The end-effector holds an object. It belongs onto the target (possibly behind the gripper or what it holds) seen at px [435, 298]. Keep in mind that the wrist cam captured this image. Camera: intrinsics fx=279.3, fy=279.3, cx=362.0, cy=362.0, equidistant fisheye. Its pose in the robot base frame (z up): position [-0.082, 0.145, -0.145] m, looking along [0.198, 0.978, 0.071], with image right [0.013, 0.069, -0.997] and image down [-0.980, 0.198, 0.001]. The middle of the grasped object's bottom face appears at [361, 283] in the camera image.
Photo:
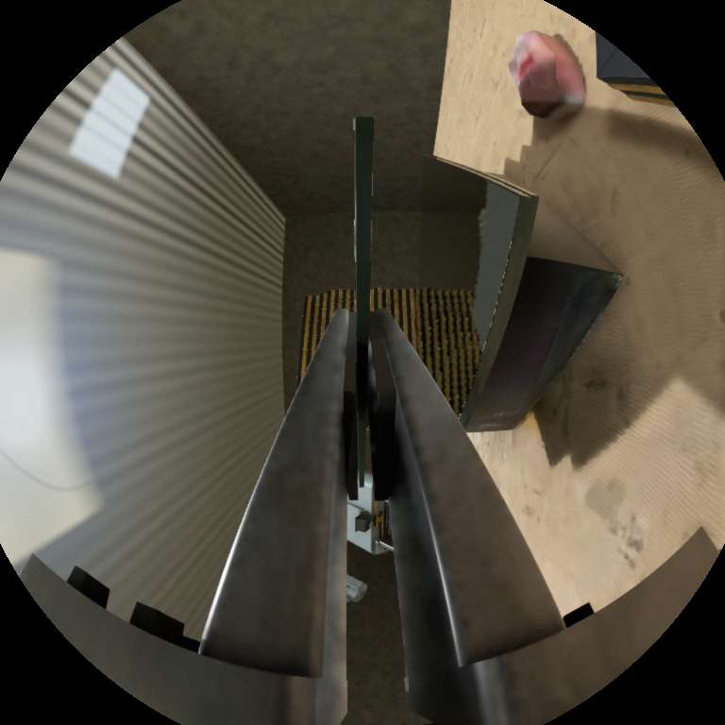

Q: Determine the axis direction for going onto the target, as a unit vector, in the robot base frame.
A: [0.00, 0.00, -1.00]
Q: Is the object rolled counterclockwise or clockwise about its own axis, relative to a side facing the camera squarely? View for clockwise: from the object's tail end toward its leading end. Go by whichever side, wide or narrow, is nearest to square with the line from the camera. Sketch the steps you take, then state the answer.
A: Across its leading end, its midline runs from [361, 379] to [361, 124]
Square to the camera, that would run from [362, 420] to [359, 145]
So it's rolled about 31° clockwise
=> Clockwise
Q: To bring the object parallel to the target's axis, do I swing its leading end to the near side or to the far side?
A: Near side
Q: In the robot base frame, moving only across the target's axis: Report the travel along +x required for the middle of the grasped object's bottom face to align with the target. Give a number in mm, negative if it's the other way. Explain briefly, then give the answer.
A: Move toward the bottom of the picture ≈ 8.6 mm, along [-0.90, 0.44, 0.00]
Move to the far side ≈ 20.1 mm, along [0.44, 0.90, 0.00]
x: 8.6 × -0.9 + 20.1 × 0.44 = 1.1 mm
=> 1.1
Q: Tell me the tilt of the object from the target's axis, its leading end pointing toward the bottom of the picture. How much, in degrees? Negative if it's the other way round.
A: 1
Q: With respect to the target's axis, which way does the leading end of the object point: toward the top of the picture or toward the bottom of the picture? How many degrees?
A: Down, 1°
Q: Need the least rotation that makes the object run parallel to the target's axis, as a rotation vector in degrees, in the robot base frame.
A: [-5, 2, 0]
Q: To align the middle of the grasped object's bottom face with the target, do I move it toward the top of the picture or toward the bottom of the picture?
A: Down
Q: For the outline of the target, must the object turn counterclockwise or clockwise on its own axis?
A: Counterclockwise
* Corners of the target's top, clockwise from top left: [422, 154], [521, 193], [432, 481], [414, 323]
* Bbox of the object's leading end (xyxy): [358, 116, 374, 487]
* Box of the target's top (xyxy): [414, 154, 521, 481]
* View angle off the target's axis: 79°
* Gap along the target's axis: 43.2 mm
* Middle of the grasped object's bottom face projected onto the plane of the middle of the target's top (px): [442, 283]
